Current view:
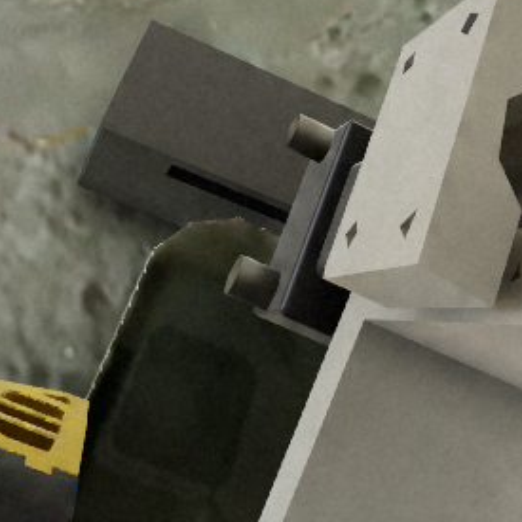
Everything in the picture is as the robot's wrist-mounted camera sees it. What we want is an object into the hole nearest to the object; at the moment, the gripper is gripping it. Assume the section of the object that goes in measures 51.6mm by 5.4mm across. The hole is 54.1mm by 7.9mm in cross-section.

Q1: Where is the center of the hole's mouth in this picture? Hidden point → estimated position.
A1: [265, 209]

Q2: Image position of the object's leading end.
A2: [278, 237]

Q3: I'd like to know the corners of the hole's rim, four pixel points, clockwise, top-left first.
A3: [172, 164], [363, 243], [350, 250], [165, 174]

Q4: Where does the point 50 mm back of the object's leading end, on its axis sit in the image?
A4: [209, 455]

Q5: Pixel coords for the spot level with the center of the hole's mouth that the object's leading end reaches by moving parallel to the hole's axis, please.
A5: [285, 215]

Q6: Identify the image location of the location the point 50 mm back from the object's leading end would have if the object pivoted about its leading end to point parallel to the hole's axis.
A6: [215, 456]

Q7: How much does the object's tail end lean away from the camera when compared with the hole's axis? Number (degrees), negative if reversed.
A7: +1

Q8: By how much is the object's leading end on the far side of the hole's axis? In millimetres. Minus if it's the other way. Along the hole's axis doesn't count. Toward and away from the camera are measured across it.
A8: +0.2
